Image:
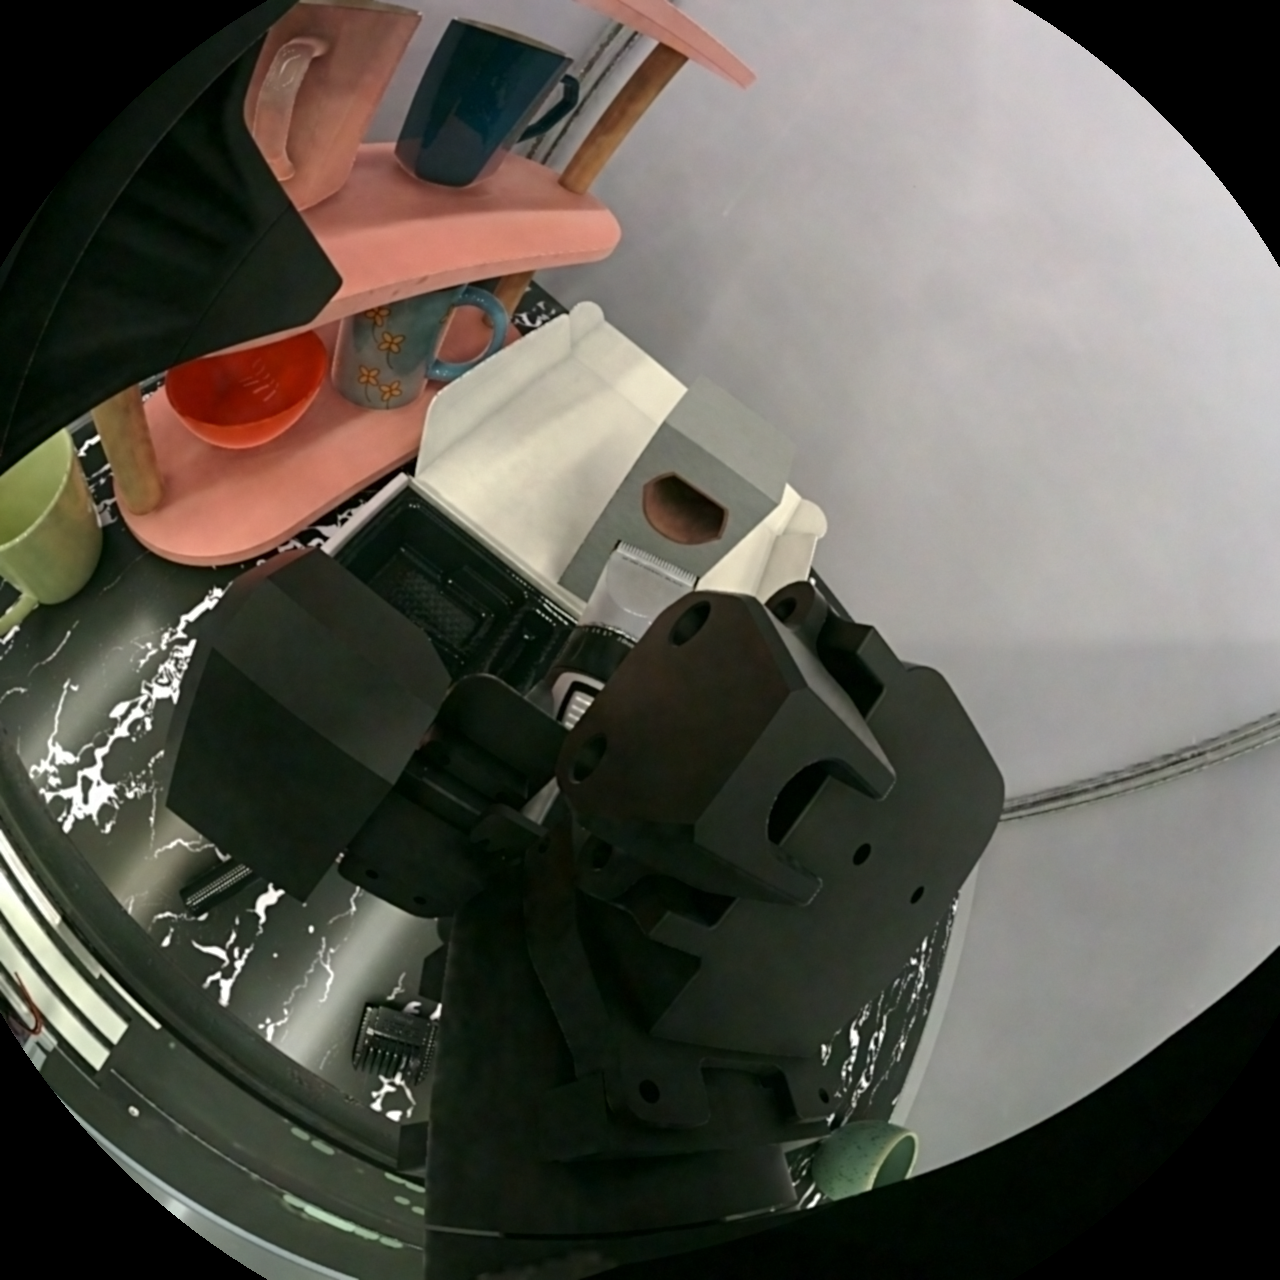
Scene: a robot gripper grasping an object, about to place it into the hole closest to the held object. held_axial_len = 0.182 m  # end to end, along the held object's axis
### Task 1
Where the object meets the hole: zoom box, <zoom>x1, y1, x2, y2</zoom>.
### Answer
<zoom>500, 390, 950, 840</zoom>
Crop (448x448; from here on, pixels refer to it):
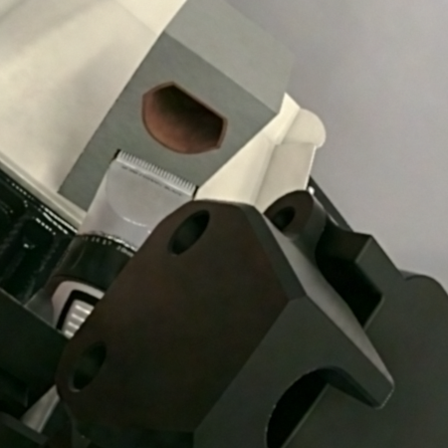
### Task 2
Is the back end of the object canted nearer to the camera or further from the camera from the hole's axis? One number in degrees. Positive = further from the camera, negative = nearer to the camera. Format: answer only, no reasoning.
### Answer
+3
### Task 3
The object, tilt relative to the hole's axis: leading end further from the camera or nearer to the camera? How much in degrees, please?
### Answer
nearer, 3°
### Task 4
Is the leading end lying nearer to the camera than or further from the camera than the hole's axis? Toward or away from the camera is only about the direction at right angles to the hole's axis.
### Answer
further
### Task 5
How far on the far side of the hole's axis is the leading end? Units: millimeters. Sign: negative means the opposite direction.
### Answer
+4.6
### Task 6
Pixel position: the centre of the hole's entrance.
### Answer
(182, 120)
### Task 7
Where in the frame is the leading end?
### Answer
(159, 166)
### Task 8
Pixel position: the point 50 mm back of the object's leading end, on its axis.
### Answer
(118, 249)
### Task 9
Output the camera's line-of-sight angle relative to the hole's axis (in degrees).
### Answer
39°
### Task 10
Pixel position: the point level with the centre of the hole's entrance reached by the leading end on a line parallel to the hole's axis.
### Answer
(179, 127)
